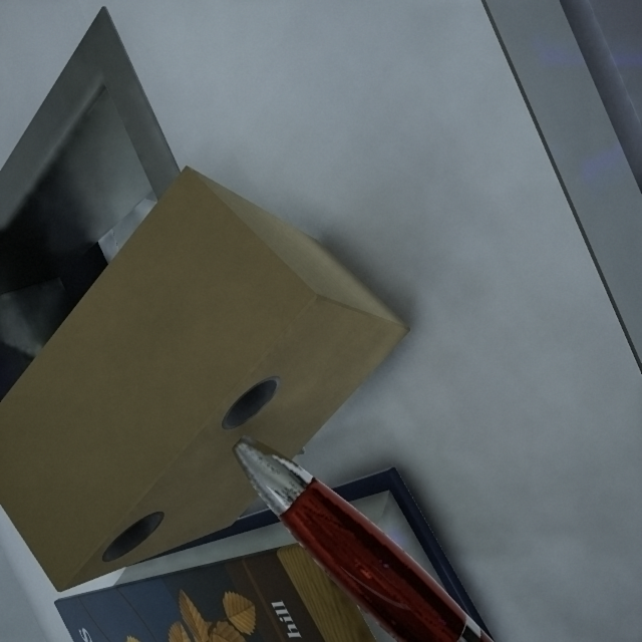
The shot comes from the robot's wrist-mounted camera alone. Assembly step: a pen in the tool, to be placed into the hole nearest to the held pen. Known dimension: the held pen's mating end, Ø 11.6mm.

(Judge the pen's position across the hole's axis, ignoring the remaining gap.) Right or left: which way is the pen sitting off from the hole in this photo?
left
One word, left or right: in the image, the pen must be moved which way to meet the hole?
right
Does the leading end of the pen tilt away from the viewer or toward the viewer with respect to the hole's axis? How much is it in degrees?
16° toward
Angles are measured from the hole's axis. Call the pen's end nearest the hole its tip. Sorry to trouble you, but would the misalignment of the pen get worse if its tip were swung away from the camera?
No
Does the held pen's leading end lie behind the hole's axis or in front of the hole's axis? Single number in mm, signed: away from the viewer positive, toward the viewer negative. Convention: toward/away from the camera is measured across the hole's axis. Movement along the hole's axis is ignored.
1
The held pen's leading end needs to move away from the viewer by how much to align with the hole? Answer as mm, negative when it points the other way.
-1
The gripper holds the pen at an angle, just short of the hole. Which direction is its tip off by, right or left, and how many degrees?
Left, 6 degrees
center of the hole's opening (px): (251, 403)
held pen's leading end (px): (237, 441)
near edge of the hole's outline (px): (245, 394)
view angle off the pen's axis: 89°
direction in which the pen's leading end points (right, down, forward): [-0.73, -0.68, 0.05]
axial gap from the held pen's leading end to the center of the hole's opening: 4 mm
